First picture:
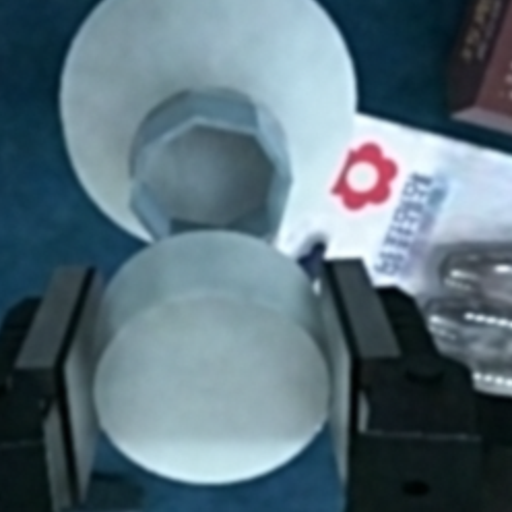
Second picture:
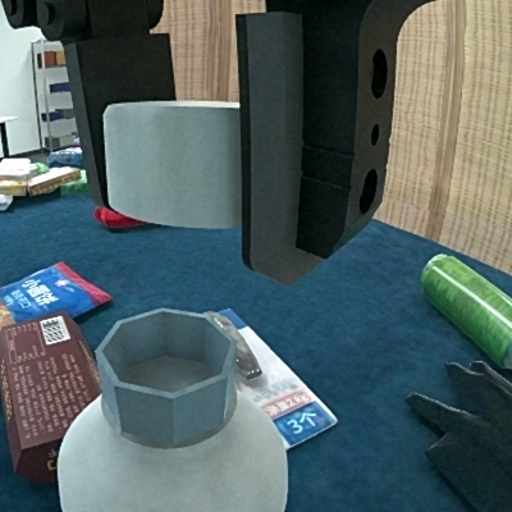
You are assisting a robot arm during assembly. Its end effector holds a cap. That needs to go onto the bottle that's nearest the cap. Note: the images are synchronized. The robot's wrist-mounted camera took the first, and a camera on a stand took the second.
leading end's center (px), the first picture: [210, 330]
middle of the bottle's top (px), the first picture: [210, 194]
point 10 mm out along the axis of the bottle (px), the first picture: [210, 217]
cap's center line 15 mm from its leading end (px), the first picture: [212, 387]
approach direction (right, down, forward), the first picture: [0.01, -0.38, 0.92]
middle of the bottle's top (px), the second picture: [167, 346]
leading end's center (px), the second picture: [205, 196]
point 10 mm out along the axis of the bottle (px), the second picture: [165, 306]
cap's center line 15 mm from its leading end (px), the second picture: [206, 116]
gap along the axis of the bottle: 30.4 mm
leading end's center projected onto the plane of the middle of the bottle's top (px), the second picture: [202, 328]
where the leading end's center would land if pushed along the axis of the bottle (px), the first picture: [209, 243]

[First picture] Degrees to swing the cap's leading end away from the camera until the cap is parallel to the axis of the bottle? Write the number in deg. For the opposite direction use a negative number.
2

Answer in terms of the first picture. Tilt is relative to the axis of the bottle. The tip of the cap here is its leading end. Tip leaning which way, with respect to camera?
Toward the camera.

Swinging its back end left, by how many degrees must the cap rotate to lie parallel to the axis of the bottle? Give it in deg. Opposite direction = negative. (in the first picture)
0

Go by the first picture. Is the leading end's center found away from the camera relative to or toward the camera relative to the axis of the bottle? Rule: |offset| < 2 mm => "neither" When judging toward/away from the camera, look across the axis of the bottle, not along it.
away

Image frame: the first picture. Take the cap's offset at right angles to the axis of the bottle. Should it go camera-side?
Yes.

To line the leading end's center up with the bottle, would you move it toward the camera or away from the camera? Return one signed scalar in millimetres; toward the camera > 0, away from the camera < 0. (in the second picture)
6.5

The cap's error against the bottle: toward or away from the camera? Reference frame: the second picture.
Away
